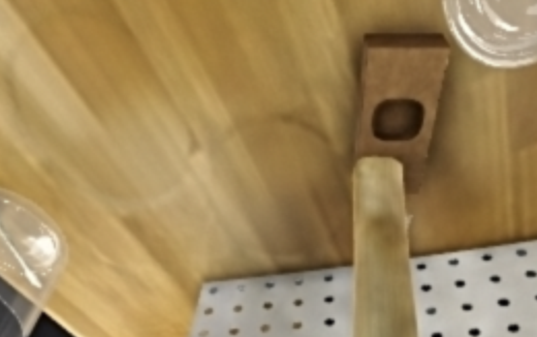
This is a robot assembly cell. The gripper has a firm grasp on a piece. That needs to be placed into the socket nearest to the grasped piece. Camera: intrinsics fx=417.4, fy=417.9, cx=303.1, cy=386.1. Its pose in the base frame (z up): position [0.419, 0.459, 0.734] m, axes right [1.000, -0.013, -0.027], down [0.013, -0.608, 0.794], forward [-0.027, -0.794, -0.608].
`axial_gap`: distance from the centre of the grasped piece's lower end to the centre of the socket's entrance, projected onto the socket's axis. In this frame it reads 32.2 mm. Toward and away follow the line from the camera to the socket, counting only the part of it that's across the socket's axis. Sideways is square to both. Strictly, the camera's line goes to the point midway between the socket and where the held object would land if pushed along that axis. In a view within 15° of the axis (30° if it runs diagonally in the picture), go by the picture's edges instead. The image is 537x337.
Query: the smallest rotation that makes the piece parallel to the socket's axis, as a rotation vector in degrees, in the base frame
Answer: [-10, 2, 0]
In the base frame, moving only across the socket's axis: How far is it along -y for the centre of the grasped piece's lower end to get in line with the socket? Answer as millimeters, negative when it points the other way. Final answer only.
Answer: -14.2
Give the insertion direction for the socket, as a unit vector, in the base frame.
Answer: [0.00, 0.00, -1.00]
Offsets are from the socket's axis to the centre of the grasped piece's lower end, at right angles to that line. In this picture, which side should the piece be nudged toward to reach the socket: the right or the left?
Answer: It should be nudged toward the right.
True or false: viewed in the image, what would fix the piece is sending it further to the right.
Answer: True
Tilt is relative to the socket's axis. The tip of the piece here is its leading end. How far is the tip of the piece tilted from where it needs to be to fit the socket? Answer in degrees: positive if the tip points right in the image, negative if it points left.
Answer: +5°
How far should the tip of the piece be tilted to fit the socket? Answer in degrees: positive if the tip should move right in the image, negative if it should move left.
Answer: -5°
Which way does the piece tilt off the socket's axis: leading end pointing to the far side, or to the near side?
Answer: near side
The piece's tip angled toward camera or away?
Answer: toward
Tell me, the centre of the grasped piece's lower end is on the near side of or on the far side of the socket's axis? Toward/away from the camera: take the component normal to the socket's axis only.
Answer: far side
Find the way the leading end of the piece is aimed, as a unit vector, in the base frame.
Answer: [0.03, 0.18, -0.98]
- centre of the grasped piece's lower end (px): (377, 171)
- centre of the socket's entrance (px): (397, 120)
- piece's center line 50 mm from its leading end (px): (379, 235)
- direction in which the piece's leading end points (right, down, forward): [0.05, -0.89, 0.46]
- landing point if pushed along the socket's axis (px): (372, 146)
